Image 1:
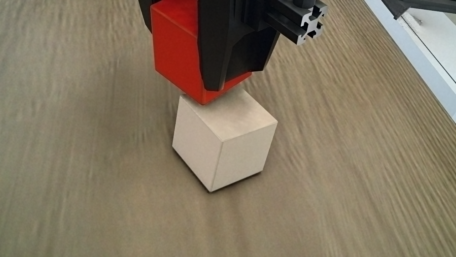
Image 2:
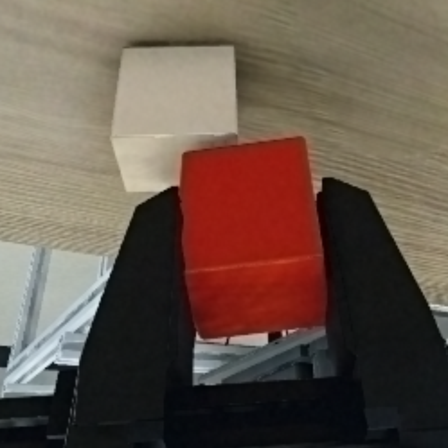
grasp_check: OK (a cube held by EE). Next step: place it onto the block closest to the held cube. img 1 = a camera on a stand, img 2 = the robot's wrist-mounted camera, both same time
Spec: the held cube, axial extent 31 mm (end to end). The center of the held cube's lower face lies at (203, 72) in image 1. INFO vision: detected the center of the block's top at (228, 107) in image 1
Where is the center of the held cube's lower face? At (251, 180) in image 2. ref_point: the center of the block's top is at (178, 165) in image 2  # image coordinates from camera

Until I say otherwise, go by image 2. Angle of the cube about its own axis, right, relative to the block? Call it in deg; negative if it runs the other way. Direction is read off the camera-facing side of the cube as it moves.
-10
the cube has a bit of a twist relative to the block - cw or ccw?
ccw
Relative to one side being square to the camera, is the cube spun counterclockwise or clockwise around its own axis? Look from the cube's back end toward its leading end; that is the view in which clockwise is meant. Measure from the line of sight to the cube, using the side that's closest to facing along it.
counterclockwise
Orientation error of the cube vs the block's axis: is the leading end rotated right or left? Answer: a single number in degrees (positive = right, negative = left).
1
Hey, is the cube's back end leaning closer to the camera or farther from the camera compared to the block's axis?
closer
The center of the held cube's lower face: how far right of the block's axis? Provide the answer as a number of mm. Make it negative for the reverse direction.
18.3
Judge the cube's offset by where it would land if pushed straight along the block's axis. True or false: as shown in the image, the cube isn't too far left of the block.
True
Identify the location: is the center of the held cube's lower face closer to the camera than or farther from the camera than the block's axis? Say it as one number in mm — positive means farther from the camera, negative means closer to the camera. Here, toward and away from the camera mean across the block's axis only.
-1.4
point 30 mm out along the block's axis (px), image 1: (245, 42)
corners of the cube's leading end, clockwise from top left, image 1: (153, 69), (204, 41), (253, 74), (202, 107)
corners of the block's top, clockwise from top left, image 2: (108, 137), (239, 134), (237, 189), (125, 193)
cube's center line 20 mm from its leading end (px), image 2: (254, 254)
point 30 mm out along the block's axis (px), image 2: (172, 289)
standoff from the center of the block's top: 5.3 mm
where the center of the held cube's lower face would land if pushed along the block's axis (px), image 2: (250, 161)
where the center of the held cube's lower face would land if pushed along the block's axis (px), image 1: (201, 82)
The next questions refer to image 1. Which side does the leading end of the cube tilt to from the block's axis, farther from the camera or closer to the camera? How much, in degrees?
8° farther
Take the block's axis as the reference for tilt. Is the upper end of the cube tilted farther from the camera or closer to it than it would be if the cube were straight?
closer
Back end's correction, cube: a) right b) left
a
